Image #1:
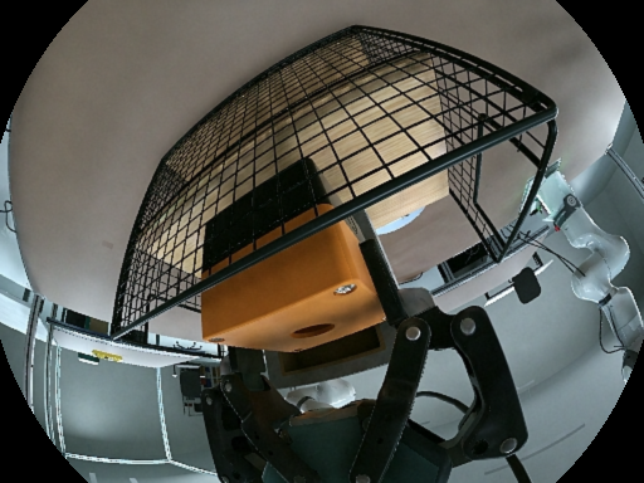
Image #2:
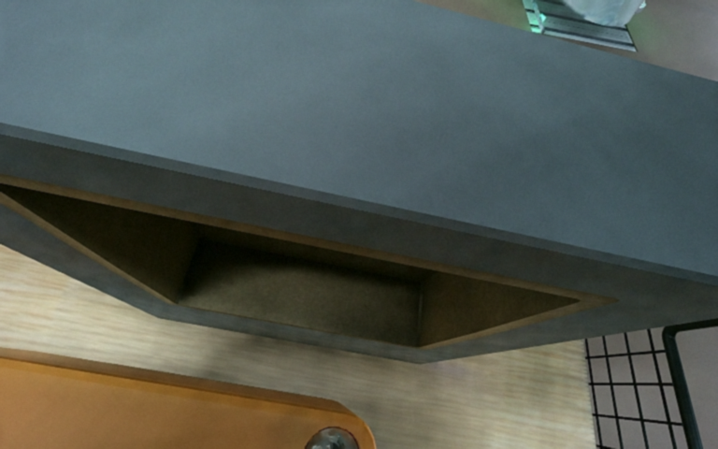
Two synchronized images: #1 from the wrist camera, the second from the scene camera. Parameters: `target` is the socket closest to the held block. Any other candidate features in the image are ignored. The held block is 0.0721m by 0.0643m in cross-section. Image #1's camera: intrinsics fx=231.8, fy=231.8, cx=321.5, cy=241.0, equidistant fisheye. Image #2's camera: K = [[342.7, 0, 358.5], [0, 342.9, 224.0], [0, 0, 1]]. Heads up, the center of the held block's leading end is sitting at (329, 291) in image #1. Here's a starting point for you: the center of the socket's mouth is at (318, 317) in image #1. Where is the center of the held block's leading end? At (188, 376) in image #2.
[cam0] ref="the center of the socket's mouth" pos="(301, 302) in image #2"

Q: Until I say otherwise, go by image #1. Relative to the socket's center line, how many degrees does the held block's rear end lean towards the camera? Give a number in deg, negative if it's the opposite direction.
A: -0.1

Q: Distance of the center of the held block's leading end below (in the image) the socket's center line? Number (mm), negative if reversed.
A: -20.1

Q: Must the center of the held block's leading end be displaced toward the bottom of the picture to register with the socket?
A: yes

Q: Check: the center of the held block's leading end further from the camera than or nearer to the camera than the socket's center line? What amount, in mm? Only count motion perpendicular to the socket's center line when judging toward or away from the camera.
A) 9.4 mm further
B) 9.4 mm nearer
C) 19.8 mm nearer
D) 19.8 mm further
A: B

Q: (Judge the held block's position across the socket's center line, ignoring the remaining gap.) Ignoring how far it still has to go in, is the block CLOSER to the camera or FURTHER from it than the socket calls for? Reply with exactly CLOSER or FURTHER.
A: CLOSER

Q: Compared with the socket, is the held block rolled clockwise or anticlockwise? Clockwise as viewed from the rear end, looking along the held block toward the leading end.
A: anticlockwise

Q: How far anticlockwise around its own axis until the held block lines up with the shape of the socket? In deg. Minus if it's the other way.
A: -1.7
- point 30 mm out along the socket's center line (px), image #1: (296, 310)
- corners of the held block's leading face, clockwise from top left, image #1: (280, 270), (360, 230), (395, 316), (296, 352)
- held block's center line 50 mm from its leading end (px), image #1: (286, 265)
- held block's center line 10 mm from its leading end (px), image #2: (170, 430)
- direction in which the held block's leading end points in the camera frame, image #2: [0.15, -0.89, 0.44]
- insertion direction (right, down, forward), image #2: [0.15, -0.89, 0.44]
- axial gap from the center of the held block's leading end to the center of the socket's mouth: 17.7 mm
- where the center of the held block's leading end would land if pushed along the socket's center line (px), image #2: (216, 294)
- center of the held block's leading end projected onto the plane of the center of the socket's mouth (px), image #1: (339, 297)

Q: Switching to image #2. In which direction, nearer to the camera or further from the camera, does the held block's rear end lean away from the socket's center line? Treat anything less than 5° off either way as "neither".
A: neither
